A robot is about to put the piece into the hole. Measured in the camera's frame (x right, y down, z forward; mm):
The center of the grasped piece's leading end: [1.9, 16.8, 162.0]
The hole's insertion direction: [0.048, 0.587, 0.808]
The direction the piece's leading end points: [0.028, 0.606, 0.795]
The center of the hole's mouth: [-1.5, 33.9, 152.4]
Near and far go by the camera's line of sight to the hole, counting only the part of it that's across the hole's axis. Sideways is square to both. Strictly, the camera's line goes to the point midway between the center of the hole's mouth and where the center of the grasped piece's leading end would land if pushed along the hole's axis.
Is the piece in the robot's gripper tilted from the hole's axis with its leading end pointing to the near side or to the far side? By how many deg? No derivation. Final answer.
near side, 1°
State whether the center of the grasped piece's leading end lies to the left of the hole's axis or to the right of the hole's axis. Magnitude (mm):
right, 5.2 mm
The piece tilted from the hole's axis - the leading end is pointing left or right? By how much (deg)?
left, 1°
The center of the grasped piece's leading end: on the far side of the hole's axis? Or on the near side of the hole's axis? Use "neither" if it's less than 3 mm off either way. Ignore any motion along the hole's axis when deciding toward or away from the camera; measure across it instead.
far side
